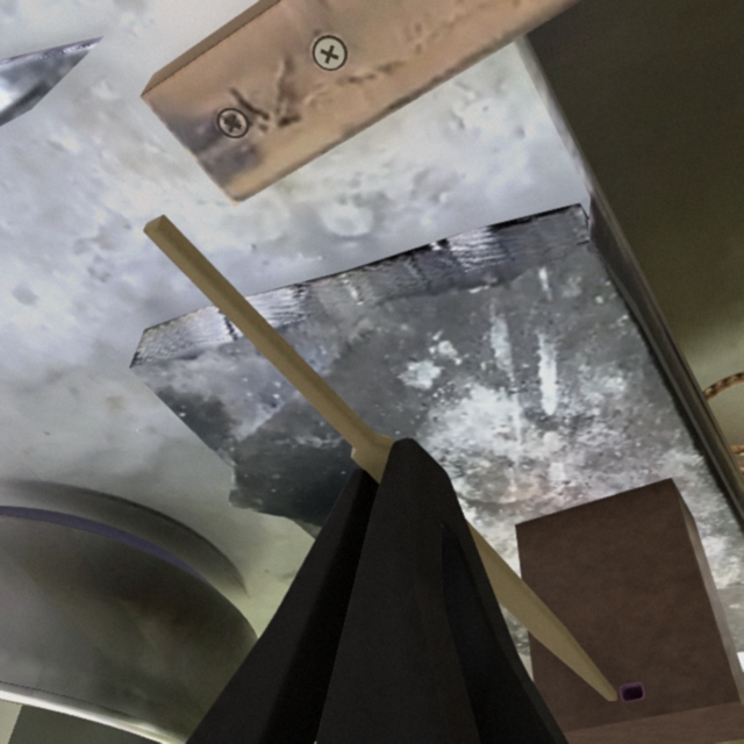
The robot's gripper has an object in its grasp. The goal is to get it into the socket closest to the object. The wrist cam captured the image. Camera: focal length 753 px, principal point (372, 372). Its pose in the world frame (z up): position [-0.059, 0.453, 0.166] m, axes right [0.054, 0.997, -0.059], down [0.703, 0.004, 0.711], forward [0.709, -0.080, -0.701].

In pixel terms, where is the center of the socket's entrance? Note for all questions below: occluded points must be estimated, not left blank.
(632, 692)
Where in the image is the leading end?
(612, 696)
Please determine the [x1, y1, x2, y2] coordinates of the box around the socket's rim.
[620, 682, 643, 701]
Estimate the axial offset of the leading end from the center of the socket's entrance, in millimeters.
5.8 mm
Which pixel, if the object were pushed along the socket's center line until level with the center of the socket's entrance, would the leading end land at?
(620, 704)
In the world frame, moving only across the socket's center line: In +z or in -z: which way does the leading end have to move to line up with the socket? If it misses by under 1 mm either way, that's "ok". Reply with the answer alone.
-z
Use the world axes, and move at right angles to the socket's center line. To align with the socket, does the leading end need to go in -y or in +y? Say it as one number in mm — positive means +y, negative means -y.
+3.3
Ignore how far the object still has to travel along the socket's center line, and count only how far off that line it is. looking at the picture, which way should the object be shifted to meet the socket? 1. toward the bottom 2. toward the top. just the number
2
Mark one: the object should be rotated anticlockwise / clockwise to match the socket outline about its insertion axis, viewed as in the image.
anticlockwise
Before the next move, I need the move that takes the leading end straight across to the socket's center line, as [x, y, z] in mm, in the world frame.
[-1.8, 3.3, -2.6]
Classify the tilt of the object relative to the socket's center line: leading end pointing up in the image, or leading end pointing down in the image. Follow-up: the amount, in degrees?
up, 1°
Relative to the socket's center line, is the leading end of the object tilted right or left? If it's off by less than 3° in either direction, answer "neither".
neither
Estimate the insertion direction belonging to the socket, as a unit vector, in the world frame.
[0.87, 0.48, 0.00]
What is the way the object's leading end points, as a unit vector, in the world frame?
[0.88, 0.48, -0.02]
